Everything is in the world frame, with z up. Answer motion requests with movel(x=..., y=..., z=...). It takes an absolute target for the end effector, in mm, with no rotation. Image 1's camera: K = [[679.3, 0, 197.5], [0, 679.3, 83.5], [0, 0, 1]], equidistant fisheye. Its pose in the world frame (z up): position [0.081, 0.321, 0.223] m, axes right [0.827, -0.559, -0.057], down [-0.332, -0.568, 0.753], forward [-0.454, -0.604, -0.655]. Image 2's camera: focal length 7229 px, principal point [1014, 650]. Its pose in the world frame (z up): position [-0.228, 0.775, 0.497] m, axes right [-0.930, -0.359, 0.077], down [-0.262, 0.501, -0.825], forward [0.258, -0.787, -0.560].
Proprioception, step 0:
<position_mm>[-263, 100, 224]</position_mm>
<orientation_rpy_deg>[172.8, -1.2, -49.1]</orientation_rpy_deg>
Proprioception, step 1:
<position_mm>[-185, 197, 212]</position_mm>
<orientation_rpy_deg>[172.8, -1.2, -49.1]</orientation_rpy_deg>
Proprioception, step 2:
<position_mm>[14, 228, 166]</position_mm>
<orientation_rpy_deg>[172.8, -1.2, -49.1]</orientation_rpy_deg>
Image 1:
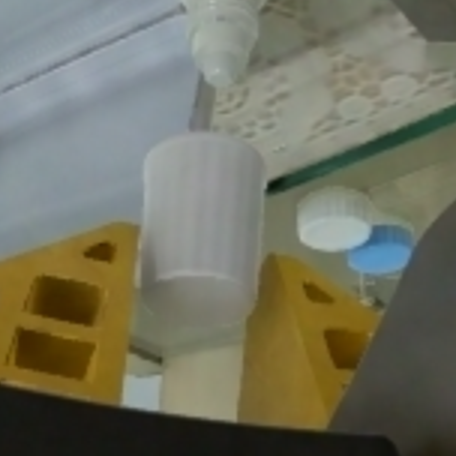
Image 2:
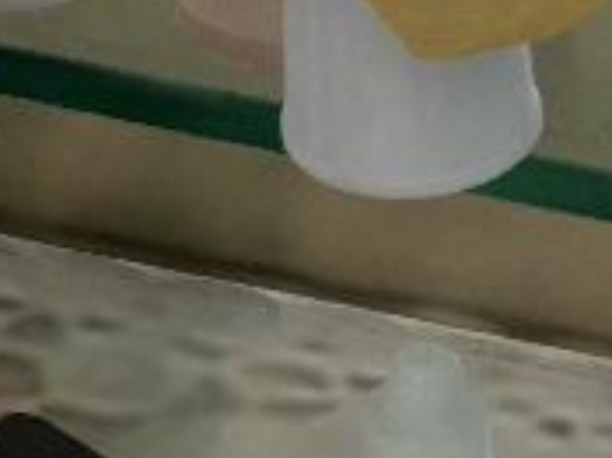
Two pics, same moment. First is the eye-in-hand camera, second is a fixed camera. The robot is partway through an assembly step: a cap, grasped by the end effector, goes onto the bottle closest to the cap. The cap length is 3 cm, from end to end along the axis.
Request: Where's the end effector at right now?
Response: [14, 228, 166]

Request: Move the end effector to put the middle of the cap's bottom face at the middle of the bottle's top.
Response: movel(x=14, y=224, z=138)

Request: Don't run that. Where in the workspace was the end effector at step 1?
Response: [-185, 197, 212]

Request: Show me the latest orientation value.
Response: [172.8, -1.2, -49.1]
